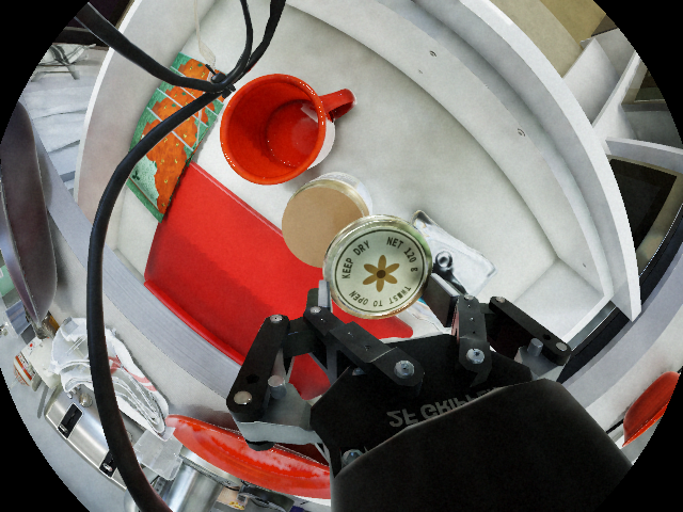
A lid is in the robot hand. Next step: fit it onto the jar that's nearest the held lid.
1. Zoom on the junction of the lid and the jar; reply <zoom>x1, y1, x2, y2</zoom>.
<zoom>240, 100, 580, 440</zoom>
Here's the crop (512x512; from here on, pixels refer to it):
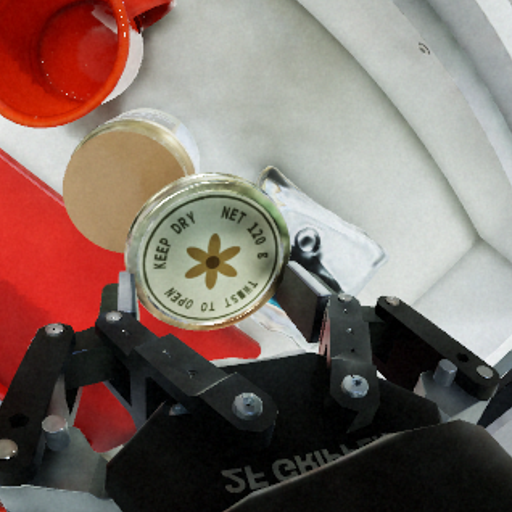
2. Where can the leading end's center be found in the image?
(208, 254)
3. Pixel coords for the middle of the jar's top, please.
(123, 195)
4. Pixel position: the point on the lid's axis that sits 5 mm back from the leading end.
(211, 259)
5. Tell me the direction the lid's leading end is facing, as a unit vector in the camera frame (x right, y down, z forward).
[-0.07, -0.38, 0.92]
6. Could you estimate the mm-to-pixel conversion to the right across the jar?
1.9
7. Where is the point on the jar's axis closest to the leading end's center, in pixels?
(108, 218)
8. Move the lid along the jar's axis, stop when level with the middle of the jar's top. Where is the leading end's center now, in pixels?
(208, 226)
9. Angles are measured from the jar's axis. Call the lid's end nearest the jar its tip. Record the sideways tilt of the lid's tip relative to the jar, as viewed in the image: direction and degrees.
Left, 11°
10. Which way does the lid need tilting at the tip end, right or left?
Right
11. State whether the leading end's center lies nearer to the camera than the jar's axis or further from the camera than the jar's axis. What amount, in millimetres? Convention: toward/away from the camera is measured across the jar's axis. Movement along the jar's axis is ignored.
further, 3 mm
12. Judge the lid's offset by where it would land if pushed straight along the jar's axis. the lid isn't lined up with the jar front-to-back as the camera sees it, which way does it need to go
forward, toward the camera
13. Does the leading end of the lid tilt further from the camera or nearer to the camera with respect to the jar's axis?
further
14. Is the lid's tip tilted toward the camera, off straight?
No.
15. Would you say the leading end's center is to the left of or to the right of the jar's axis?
right
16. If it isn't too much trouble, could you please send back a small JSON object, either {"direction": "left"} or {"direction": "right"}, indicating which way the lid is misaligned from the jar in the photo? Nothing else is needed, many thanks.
{"direction": "right"}
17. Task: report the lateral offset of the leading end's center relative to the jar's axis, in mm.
47 mm
